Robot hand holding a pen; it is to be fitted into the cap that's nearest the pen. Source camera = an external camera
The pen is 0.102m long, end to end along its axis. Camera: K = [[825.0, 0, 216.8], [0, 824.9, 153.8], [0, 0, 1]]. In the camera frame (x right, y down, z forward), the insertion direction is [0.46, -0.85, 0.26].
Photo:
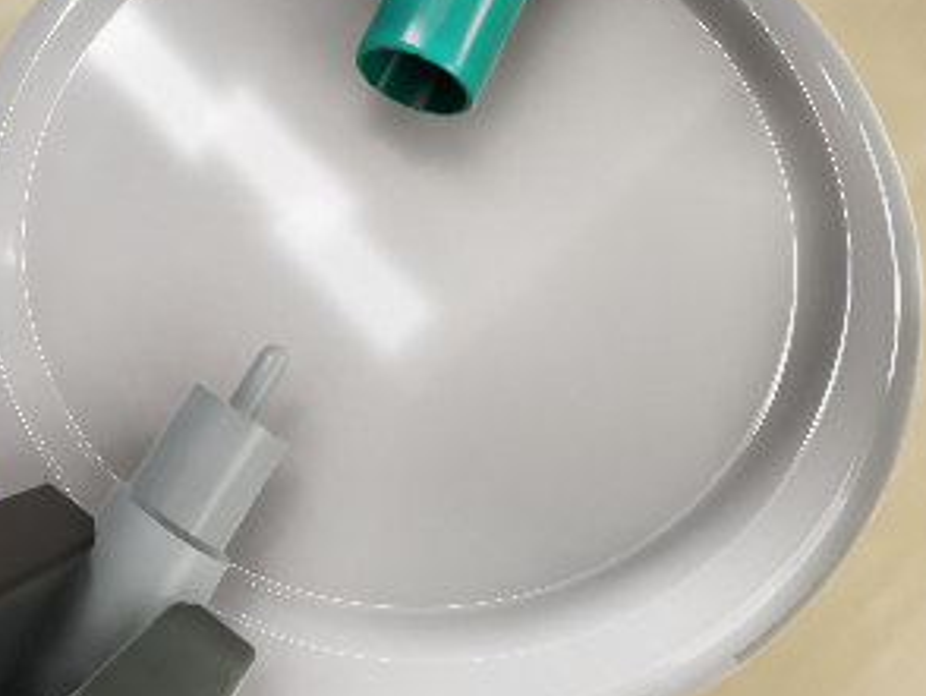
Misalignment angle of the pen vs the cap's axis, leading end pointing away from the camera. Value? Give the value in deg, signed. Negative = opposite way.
-0.4

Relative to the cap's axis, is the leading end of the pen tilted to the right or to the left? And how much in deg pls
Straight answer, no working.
Right, 6.0°
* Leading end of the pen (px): (282, 346)
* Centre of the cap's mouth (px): (412, 81)
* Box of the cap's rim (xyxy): [361, 48, 466, 112]
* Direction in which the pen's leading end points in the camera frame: [0.55, -0.80, 0.23]
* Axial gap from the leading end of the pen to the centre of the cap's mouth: 28.2 mm
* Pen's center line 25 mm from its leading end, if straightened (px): (144, 631)
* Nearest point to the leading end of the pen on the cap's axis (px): (283, 347)
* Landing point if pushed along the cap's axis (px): (411, 81)
